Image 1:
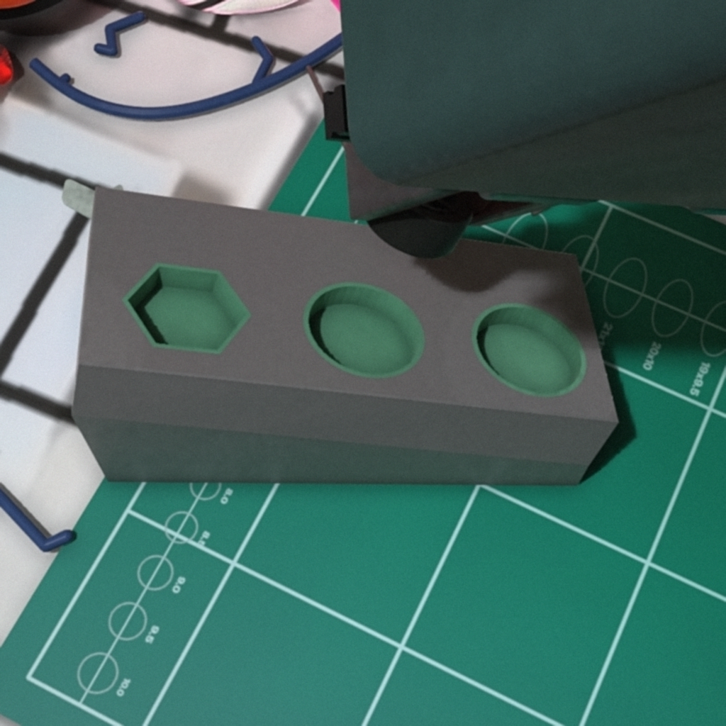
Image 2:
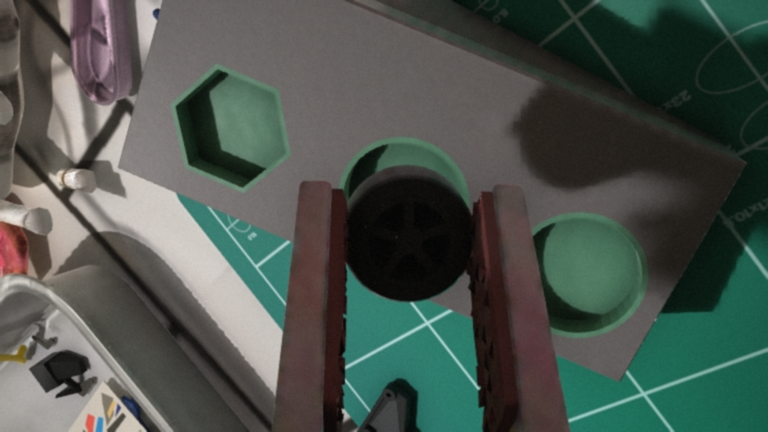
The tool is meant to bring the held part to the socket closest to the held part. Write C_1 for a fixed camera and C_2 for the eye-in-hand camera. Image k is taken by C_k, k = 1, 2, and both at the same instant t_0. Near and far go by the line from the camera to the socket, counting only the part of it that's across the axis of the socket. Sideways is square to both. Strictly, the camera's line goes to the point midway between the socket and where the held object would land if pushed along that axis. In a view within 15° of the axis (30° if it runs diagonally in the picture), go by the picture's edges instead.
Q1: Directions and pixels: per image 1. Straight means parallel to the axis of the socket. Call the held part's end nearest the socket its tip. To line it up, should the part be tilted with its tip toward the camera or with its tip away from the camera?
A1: Tilt it 10° with its tip away from the camera.

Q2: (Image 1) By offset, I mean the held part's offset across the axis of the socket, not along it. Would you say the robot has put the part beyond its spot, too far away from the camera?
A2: Yes

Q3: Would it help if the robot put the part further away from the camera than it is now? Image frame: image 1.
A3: No

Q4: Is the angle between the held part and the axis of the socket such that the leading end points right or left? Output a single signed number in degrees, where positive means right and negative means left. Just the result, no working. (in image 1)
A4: -6

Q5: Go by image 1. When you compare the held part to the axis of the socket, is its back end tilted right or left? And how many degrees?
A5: Right, 6°
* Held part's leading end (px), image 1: (407, 226)
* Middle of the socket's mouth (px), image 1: (364, 328)
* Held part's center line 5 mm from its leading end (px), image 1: (416, 210)
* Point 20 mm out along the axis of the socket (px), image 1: (386, 274)
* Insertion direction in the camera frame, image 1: [-0.26, 0.63, 0.73]
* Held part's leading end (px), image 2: (405, 225)
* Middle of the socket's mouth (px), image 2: (402, 202)
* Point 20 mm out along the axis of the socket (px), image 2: (389, 229)
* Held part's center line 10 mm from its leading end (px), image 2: (408, 239)
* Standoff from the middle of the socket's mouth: 30.8 mm
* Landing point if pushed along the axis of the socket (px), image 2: (423, 184)
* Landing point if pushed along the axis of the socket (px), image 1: (373, 312)
